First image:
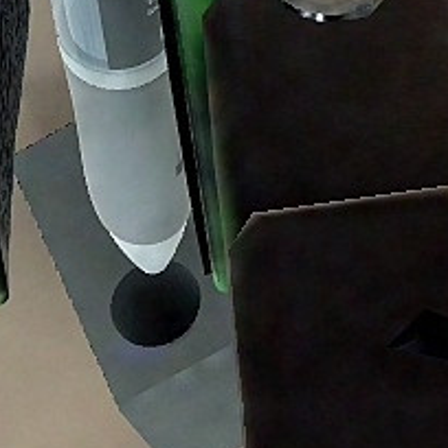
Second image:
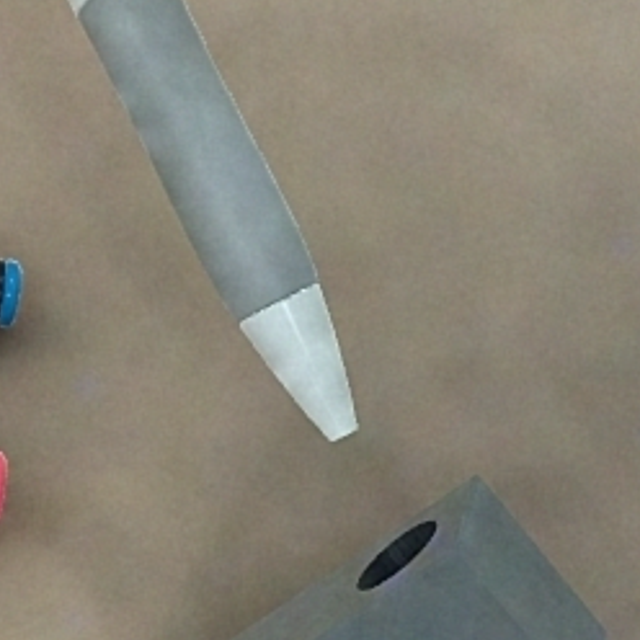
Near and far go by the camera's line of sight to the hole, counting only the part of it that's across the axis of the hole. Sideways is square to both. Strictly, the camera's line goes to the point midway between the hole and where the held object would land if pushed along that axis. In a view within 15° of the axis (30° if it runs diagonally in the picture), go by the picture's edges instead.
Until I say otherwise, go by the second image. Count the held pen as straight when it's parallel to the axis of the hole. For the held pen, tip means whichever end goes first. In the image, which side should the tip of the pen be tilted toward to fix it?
Right
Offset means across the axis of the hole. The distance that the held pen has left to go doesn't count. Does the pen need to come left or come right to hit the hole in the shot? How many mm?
Left, 4.1 mm
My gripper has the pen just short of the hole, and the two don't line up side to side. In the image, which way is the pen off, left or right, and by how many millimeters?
Right, 4.1 mm
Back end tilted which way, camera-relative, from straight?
Away from the camera.
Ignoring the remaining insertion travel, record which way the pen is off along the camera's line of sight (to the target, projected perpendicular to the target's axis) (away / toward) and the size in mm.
Away, 1.5 mm
